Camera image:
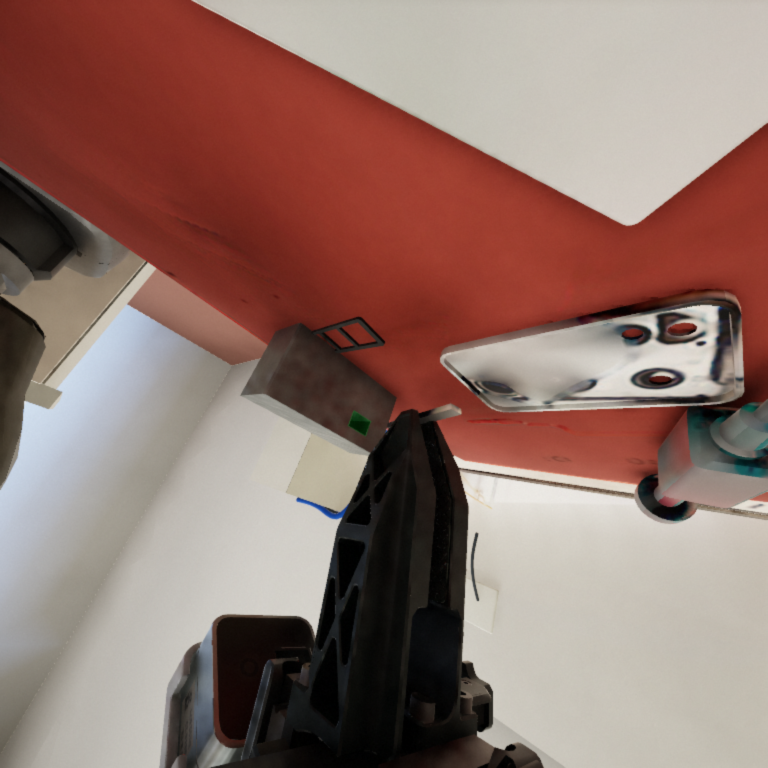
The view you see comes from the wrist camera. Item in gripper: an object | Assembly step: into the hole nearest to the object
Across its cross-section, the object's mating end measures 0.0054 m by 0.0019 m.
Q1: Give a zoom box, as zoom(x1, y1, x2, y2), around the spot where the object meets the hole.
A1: zoom(310, 370, 460, 520)
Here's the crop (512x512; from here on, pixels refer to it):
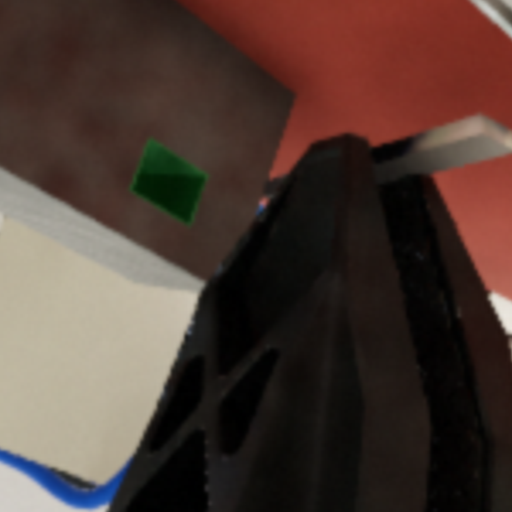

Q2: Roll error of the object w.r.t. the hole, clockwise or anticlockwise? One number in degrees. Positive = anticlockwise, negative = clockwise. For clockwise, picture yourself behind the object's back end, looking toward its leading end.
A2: 9

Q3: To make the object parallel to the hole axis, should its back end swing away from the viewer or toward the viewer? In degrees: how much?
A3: away, 3°

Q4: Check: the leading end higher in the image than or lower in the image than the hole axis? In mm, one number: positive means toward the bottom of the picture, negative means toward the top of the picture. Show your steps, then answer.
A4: Leading end at [272, 198], hole at [170, 182]
Gap along the axis ≈ 13.0 mm
Pushed straight in, it lands at [193, 193]
Its miss has a component of 9.7 px toward the bottom of the picture
Scale that way ≈ 8.43 px/mm
Offset = 9.7 / 8.43 = 1.2 mm
Answer: 1.2

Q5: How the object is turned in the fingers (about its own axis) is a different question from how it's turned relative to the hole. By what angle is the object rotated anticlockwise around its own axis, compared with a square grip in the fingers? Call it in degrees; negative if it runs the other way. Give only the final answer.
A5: 6

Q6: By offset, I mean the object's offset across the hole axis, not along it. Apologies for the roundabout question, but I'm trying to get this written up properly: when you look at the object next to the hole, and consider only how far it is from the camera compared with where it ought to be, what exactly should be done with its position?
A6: Move it closer to the camera

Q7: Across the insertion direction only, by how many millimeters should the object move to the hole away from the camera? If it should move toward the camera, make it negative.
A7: -3.9 mm

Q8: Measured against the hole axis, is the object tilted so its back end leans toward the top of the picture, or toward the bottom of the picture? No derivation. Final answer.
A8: up

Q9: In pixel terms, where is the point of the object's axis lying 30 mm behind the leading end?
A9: [493, 136]

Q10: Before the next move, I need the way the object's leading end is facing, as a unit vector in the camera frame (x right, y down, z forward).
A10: [-0.67, 0.29, 0.68]

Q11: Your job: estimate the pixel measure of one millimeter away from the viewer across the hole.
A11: 6.3
